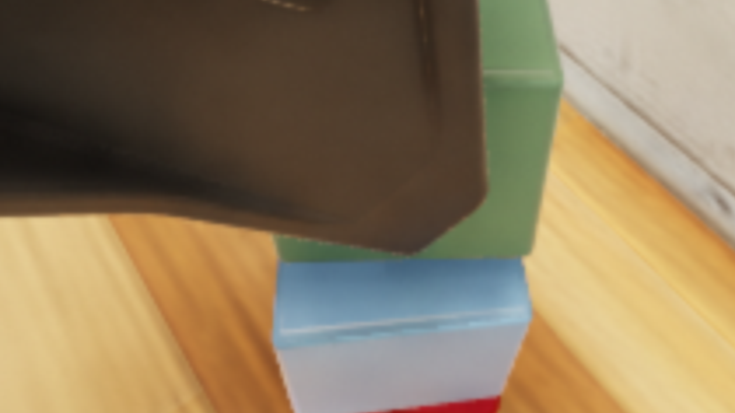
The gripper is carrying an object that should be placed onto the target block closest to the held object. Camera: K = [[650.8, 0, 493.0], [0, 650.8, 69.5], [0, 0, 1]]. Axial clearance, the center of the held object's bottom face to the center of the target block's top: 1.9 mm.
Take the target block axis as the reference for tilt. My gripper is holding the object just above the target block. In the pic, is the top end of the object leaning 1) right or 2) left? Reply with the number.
2
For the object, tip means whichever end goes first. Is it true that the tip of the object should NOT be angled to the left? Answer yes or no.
no
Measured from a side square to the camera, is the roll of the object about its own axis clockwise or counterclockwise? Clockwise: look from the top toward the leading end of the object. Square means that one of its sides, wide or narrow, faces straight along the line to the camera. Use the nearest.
Clockwise
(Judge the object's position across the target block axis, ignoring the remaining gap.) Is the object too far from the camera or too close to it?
Too far from the camera, by 6 mm.
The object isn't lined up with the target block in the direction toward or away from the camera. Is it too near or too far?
Too far
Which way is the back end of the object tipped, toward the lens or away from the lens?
Away from the lens
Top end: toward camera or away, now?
away
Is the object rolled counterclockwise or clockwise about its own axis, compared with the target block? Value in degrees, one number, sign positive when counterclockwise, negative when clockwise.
-5
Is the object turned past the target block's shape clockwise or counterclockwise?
clockwise
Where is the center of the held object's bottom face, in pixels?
(411, 164)
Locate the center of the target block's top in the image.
(400, 214)
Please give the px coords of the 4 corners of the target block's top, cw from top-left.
(285, 126), (497, 118), (537, 318), (267, 345)
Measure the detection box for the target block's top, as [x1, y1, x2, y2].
[267, 118, 537, 345]
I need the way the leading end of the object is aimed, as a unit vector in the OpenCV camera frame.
[-0.06, 0.74, 0.67]
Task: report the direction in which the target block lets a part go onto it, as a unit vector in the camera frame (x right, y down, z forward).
[-0.12, 0.68, 0.72]
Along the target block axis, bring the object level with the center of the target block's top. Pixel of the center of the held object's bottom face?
(410, 172)
